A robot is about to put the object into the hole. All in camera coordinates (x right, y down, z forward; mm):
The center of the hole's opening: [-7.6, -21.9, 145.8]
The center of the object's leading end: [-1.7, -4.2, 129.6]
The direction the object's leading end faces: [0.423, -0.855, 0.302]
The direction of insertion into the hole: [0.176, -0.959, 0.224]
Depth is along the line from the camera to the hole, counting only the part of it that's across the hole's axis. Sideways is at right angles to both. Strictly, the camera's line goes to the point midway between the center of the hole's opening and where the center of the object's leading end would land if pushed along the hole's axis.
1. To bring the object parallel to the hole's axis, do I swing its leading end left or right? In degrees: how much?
Left, 15 deg
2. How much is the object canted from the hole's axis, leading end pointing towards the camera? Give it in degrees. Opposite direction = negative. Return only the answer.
-4
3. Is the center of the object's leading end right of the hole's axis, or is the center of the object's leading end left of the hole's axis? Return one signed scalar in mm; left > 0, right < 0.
-8.3
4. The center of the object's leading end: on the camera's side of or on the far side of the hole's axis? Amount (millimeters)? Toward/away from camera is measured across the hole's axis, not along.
Camera's side, 12.6 mm
